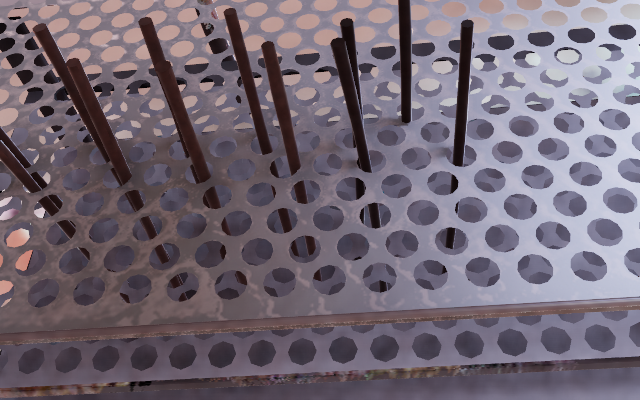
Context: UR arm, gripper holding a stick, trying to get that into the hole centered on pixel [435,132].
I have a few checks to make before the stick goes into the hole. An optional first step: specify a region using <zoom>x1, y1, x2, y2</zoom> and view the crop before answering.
<zoom>310, 0, 480, 170</zoom>
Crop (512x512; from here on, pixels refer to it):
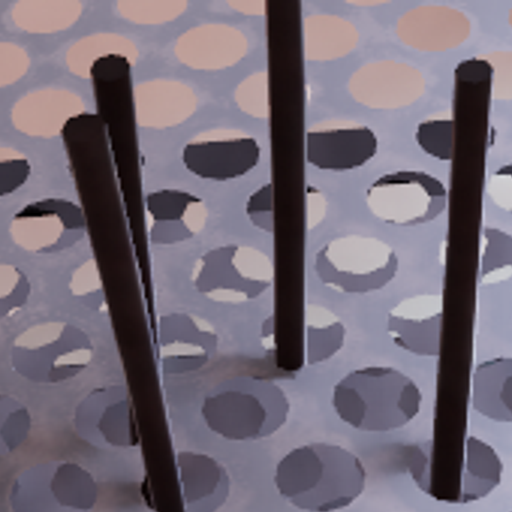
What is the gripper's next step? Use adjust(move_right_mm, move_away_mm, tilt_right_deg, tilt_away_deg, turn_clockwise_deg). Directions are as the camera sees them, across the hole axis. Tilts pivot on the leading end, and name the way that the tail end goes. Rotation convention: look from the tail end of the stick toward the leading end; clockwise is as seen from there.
adjust(7.9, -4.0, 3, -2, 0)
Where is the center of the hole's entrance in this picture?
(376, 399)
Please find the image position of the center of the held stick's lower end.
(290, 360)
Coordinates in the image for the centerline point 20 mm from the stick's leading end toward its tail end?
(279, 191)
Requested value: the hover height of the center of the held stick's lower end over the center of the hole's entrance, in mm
0.8
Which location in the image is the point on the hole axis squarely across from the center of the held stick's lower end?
(376, 393)
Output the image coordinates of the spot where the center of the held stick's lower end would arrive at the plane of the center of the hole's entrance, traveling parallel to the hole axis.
(290, 366)
